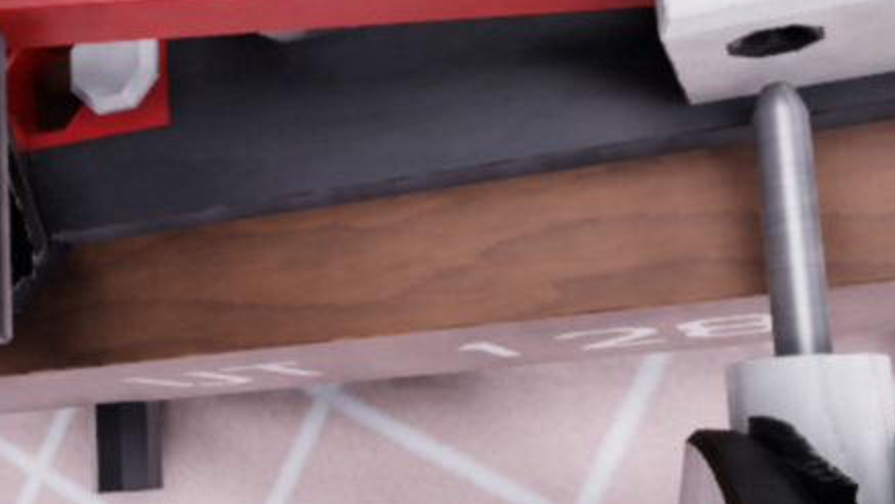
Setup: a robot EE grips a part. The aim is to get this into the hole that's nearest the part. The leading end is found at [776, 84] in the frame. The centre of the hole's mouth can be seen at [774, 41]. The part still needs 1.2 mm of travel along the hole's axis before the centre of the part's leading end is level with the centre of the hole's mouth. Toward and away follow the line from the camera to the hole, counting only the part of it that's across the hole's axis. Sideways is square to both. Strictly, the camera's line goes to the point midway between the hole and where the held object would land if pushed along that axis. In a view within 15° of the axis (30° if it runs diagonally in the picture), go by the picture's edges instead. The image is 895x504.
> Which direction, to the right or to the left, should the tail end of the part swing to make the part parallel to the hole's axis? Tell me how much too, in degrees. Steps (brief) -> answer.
Leading end at [776, 84]
30 mm back along its center line: [808, 401]
If it were straight, that would be at [817, 401]
The difference has a component of 8.3 px to the left
At about 11.85 px/mm, that's 8.3 / 11.85 = 0.7 mm
Its tail end leans asin(0.7 / 30) = 1° that way, so its leading end points to the right
Answer: right, 1 degree
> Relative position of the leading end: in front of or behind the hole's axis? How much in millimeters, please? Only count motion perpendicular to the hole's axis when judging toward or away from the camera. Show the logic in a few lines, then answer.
Leading end at [776, 84], hole at [774, 41]
Gap along the axis ≈ 1.2 mm
Pushed straight in, it lands at [774, 72]
Its miss has a component of 31.3 px away from the viewer
Scale that way ≈ 3.15 px/mm
Offset = 31.3 / 3.15 = 9.9 mm
Answer: behind, 9.9 mm
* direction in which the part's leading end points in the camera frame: [-0.04, -0.99, 0.15]
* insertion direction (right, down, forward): [-0.06, -0.99, 0.16]
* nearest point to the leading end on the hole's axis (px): [776, 53]
